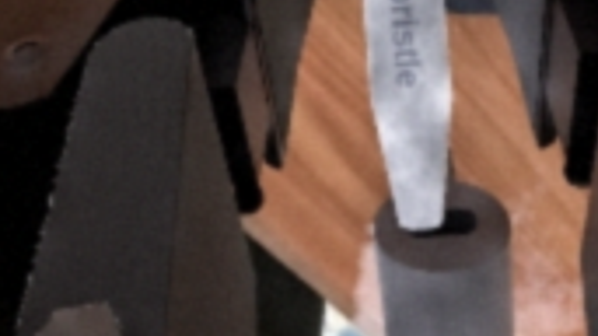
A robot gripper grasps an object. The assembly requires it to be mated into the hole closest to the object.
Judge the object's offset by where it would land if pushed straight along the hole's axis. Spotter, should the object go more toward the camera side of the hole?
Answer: No
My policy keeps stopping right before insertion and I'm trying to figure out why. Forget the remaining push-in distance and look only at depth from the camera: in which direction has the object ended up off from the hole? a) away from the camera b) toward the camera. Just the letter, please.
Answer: b
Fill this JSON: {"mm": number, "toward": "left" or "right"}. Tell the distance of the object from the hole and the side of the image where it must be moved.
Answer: {"mm": 4.2, "toward": "right"}
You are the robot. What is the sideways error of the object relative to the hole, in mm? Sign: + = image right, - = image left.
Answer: -4.2 mm
